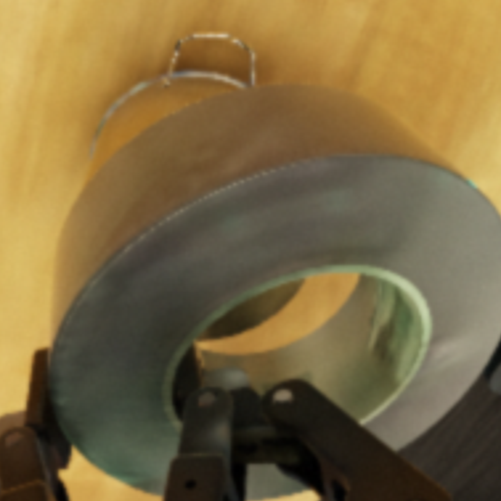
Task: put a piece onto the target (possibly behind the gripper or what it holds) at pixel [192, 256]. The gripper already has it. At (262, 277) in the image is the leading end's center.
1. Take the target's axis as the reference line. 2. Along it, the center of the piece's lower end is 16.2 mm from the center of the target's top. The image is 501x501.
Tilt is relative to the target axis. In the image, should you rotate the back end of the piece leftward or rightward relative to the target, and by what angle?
Leftward, 8.9°
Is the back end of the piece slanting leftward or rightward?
It slants rightward.
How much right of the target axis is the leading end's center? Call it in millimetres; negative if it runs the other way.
23.9
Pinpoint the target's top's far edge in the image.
(202, 343)
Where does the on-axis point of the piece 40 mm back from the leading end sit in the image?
(296, 360)
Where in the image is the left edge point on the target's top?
(72, 264)
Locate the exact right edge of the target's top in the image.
(315, 245)
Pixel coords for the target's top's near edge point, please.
(179, 147)
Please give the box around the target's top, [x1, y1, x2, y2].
[70, 147, 312, 343]
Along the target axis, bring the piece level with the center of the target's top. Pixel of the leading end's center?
(258, 249)
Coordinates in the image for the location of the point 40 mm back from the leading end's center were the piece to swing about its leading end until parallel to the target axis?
(275, 361)
